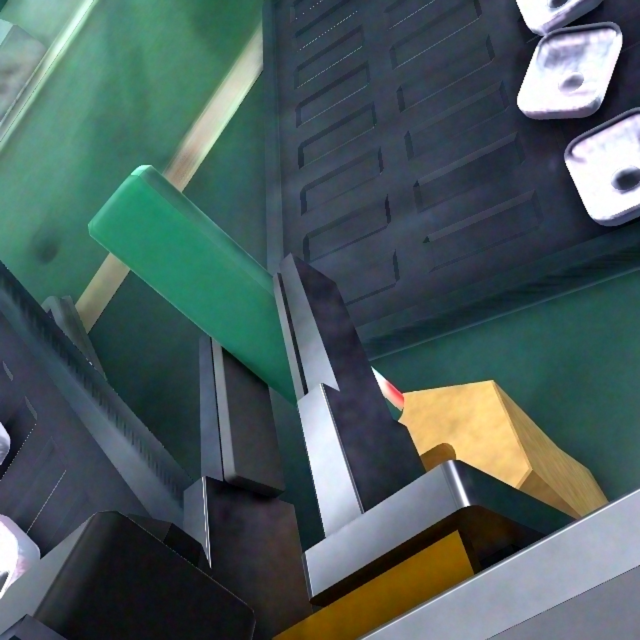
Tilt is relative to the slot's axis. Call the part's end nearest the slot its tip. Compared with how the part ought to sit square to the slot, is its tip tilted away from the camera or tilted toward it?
Toward it

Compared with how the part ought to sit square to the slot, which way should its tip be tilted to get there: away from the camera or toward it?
Away from the camera

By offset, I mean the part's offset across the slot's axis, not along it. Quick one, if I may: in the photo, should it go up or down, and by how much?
Down, 1.7 mm
